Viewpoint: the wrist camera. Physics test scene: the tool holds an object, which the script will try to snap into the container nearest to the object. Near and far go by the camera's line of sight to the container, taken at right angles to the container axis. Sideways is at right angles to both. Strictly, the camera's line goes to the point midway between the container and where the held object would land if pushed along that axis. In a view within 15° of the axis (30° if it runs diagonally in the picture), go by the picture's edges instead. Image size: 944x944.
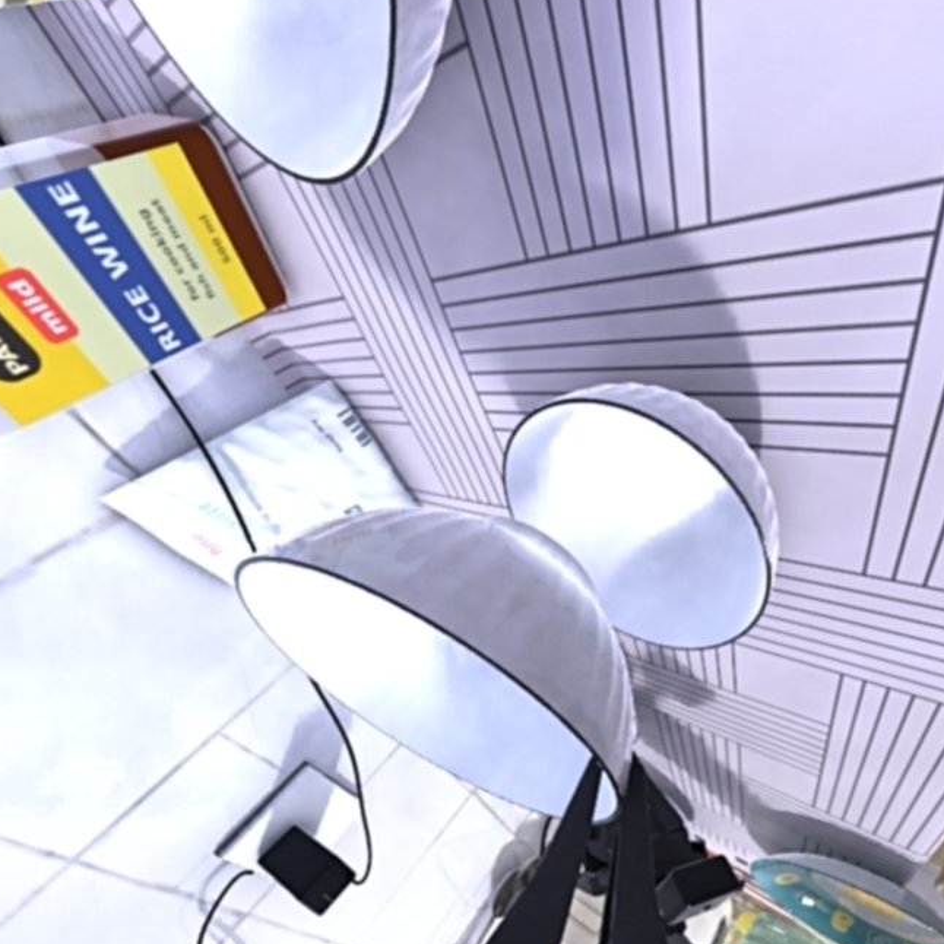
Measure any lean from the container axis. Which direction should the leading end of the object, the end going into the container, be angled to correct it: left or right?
right
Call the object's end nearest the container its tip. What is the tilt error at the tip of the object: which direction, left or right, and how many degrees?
Left, 6°
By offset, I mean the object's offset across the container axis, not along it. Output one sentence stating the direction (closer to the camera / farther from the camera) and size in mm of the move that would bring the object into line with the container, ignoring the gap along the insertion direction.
Move it 5 mm farther from the camera.
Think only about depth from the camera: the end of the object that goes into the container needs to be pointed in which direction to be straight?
Toward the camera
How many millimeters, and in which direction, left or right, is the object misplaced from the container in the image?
18 mm, left
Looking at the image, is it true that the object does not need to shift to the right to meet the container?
No
